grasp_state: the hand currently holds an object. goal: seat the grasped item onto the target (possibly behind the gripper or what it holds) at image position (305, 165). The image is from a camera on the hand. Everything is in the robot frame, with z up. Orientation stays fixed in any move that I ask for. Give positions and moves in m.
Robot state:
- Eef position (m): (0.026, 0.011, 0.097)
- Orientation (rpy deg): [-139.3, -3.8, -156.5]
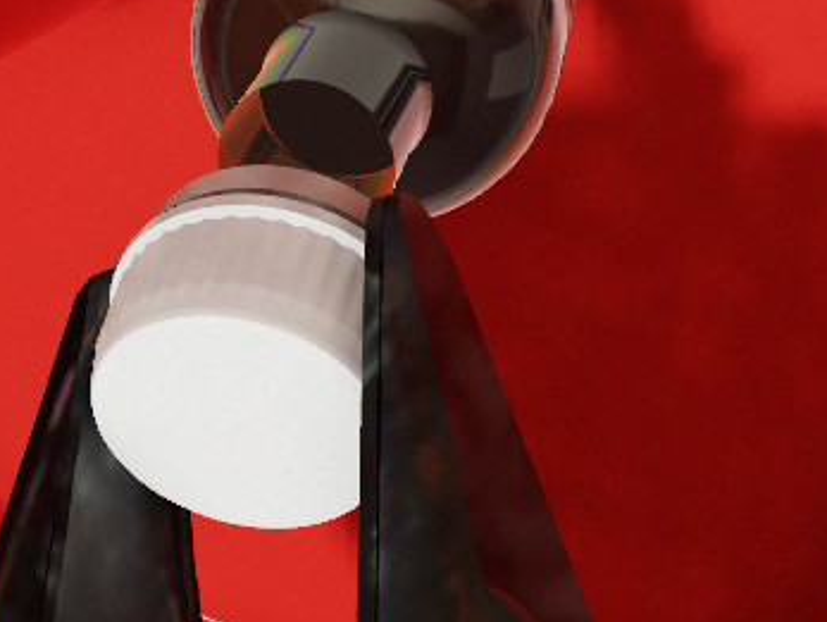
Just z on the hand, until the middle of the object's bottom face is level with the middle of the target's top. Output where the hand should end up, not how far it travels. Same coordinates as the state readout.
(0.026, 0.011, 0.085)
